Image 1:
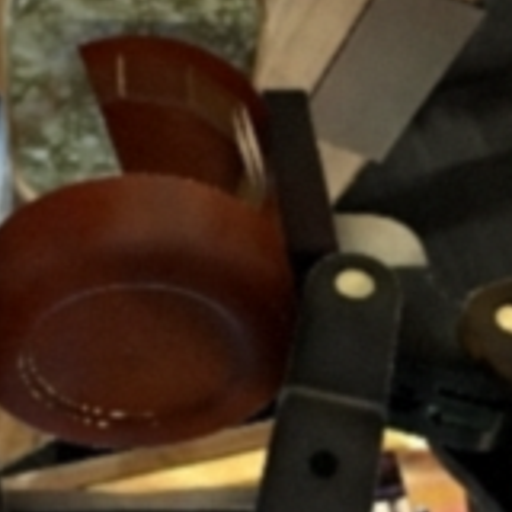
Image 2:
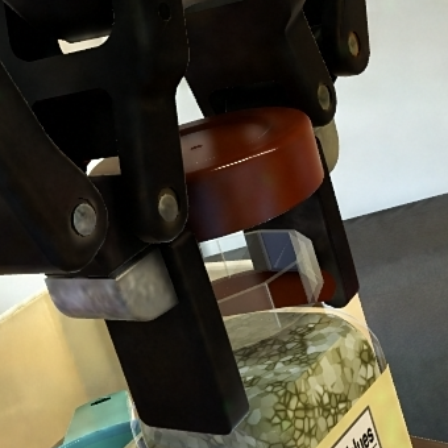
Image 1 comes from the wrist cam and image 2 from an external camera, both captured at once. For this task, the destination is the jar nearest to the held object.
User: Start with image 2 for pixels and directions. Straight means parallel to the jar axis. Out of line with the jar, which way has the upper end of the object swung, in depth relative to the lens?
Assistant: Toward the lens
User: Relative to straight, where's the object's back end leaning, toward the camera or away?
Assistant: It's leaning toward the camera.
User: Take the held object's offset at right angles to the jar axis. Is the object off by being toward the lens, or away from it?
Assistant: Toward the lens, 3 mm.
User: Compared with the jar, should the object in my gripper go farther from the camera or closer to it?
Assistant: It should go farther from the camera.
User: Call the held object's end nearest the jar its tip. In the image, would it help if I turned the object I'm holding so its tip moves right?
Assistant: Yes
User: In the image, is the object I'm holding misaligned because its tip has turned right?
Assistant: No
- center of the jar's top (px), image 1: [132, 201]
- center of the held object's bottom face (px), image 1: [133, 291]
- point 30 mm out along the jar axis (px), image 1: [137, 356]
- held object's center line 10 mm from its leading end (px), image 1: [133, 347]
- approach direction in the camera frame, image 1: [-0.02, -0.70, 0.71]
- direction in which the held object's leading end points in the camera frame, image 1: [-0.01, -0.74, 0.67]
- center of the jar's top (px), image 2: [216, 268]
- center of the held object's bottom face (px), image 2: [211, 202]
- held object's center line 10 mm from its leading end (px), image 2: [197, 153]
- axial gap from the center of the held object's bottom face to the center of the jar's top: 14 mm
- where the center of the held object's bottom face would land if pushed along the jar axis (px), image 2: [233, 267]
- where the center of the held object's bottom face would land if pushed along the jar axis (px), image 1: [131, 224]
